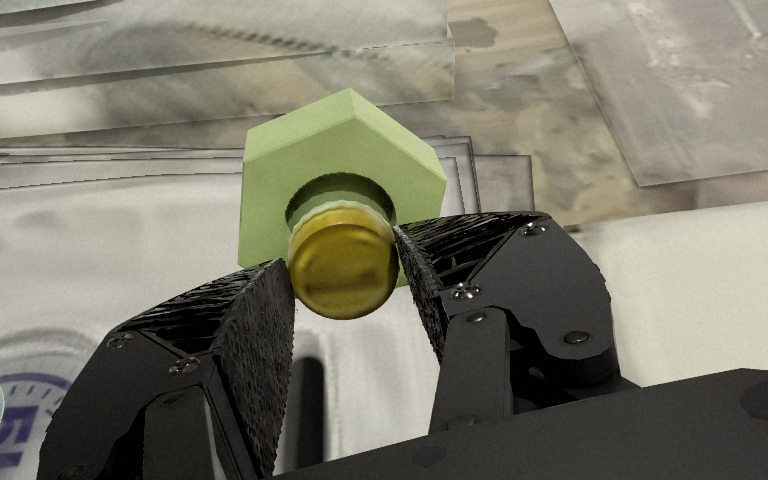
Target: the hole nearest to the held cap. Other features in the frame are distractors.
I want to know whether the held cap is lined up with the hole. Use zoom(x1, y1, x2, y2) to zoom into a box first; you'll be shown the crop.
zoom(220, 100, 480, 360)
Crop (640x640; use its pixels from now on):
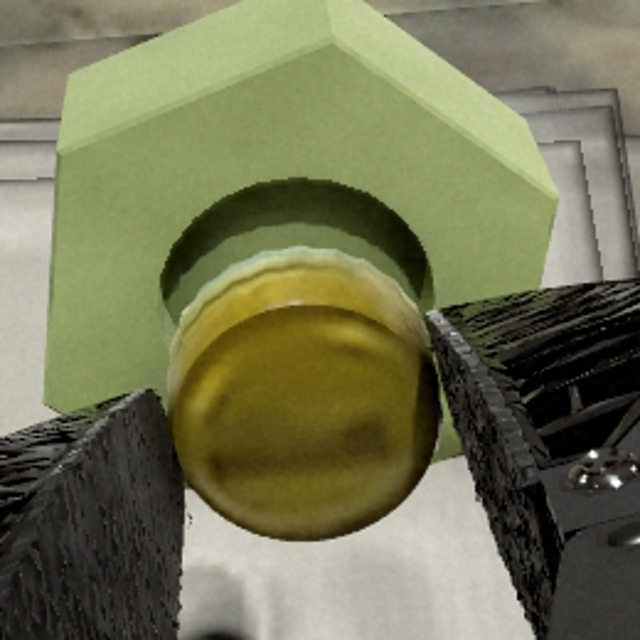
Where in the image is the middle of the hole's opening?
(297, 304)
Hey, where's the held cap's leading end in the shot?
(301, 370)
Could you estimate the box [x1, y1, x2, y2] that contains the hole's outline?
[156, 177, 435, 421]
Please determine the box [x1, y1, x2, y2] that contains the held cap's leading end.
[167, 245, 433, 487]
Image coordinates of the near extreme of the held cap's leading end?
(286, 246)
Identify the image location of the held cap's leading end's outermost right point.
(433, 354)
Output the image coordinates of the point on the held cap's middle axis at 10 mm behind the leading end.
(305, 411)
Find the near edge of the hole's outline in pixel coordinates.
(282, 178)
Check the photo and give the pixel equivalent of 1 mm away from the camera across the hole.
7.6
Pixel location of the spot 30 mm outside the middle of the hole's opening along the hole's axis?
(314, 447)
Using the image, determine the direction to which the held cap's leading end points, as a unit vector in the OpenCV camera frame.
[-0.10, -0.41, 0.91]
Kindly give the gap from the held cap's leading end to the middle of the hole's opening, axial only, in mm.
17 mm
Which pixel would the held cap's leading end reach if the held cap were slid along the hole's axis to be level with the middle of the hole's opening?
(292, 292)
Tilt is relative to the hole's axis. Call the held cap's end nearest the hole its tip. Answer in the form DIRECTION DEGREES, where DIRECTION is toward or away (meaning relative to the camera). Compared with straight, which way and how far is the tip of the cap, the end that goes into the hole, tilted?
away 6
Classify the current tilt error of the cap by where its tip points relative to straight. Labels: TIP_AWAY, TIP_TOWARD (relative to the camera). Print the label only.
TIP_AWAY
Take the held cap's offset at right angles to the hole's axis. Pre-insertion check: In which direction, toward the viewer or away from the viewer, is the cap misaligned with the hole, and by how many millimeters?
Toward the viewer, 2 mm
